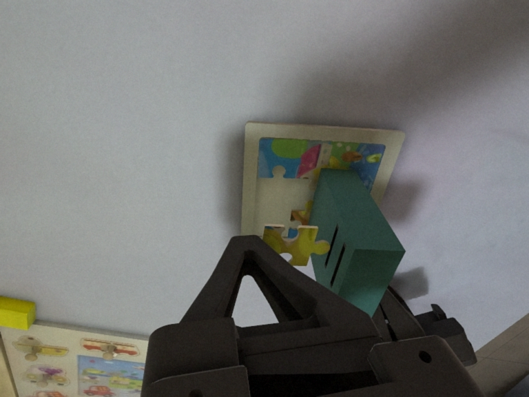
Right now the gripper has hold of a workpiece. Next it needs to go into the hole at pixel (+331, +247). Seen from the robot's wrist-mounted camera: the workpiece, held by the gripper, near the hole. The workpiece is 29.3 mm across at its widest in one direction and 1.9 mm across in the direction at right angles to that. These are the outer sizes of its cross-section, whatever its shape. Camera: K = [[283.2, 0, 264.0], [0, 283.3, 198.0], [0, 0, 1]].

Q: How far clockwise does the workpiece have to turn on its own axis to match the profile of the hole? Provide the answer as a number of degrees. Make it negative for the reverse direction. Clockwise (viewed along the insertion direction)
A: -0.4
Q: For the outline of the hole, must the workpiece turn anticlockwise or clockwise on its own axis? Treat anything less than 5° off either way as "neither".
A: neither
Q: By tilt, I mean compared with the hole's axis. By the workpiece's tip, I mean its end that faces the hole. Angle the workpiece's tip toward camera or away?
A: toward
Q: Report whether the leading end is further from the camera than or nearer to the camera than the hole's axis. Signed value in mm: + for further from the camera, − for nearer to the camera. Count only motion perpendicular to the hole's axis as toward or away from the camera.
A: -8.4
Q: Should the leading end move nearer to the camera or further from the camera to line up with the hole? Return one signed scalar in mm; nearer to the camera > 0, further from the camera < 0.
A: -8.4
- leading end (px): (329, 247)
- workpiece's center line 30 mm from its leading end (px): (277, 245)
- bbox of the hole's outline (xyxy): [325, 226, 337, 267]
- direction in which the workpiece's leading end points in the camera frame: [0.99, 0.06, 0.15]
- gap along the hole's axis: 3.8 mm
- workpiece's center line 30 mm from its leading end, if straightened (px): (277, 245)
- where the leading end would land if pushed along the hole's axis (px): (335, 247)
